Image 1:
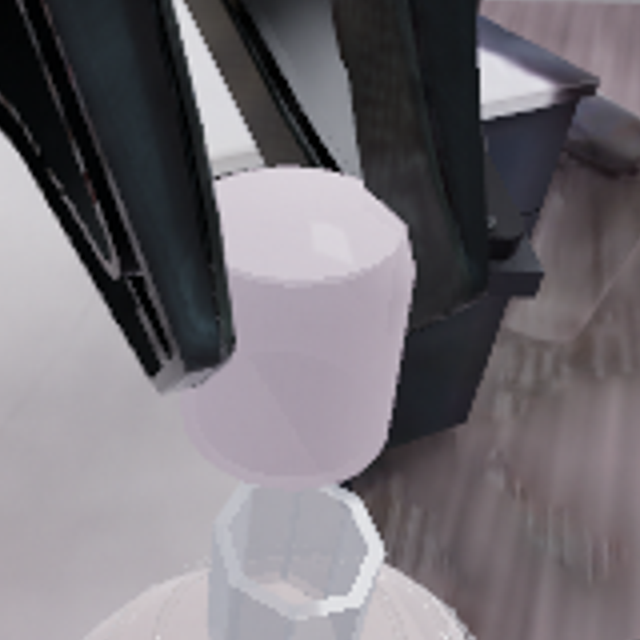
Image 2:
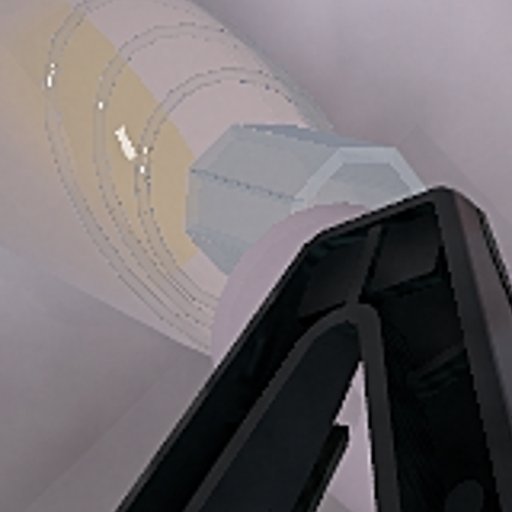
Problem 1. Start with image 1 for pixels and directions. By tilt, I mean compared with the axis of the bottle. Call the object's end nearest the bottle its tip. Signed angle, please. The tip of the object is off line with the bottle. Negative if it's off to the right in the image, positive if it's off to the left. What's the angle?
-4°
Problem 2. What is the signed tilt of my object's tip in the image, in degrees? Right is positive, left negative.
4°
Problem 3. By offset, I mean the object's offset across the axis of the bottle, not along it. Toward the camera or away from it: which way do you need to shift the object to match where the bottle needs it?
Toward
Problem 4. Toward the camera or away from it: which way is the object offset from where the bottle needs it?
Away
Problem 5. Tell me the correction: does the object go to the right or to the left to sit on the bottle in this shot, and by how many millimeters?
To the right, 3.4 millimeters
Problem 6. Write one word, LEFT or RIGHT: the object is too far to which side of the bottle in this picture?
LEFT
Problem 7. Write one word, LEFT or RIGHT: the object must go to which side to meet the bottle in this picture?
RIGHT
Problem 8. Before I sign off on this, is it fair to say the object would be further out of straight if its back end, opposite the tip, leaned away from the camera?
Yes
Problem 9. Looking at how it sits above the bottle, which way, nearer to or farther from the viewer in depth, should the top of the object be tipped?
Toward the viewer
